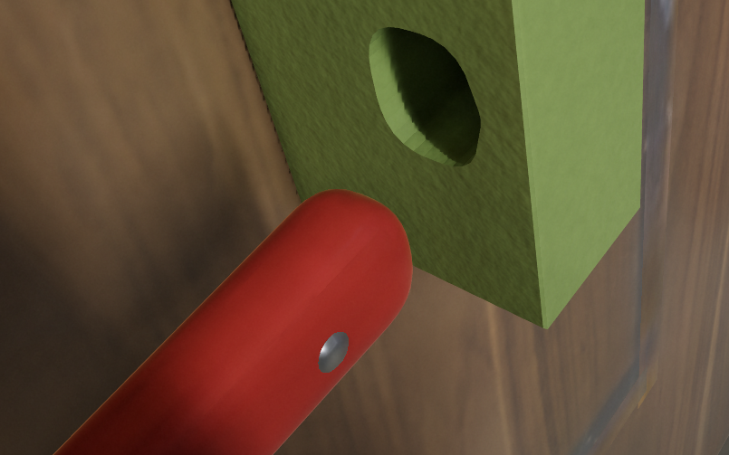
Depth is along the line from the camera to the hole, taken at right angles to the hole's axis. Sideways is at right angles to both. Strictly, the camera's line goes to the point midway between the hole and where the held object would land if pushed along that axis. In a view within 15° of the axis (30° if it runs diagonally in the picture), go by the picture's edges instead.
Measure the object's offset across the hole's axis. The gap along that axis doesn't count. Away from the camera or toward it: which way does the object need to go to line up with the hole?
away
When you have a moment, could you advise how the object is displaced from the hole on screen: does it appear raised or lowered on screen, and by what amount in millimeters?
Lowered, 7.2 mm
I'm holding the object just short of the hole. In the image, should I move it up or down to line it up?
up
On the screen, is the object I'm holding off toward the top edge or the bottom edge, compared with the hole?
bottom
